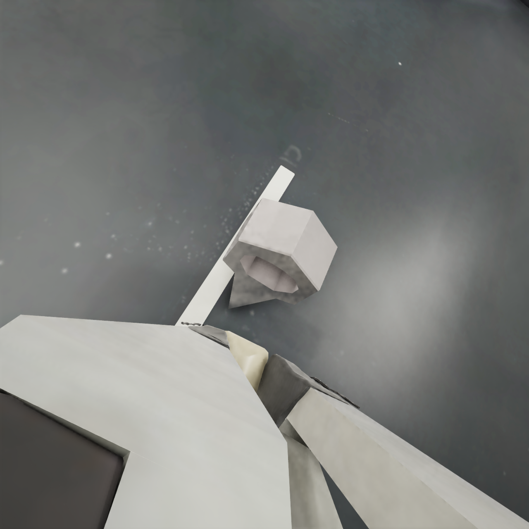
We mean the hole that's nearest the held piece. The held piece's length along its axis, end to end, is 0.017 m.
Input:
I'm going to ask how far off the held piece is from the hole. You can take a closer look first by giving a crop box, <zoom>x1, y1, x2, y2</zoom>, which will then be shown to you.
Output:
<zoom>180, 240, 360, 420</zoom>
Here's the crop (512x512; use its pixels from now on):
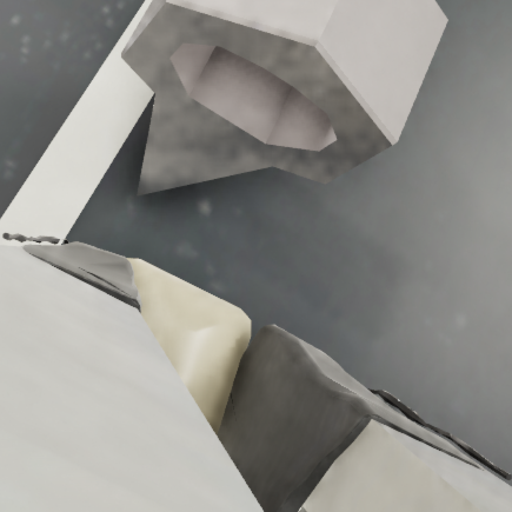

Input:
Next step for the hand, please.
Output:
Swing the held piece's rear end 4.8° left and 2.1° away from the camera, pivoting on its leading end. Shift the held piece 2.6 mm left. Then guide it straight in.

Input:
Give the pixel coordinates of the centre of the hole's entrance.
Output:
(251, 99)

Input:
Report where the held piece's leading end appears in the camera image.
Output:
(185, 288)

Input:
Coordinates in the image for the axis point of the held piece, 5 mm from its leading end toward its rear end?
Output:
(167, 333)

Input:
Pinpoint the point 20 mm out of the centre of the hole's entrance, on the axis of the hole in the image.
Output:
(172, 256)

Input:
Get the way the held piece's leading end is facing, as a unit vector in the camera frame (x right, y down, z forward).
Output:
[0.32, -0.80, 0.51]

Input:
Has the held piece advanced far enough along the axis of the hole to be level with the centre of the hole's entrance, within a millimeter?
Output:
no

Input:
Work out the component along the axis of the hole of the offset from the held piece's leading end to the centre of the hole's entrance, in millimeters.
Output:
22.1 mm

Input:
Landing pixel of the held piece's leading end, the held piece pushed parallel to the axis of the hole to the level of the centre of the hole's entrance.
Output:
(270, 113)

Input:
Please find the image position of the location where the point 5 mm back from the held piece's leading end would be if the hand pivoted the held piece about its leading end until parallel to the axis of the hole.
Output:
(163, 332)
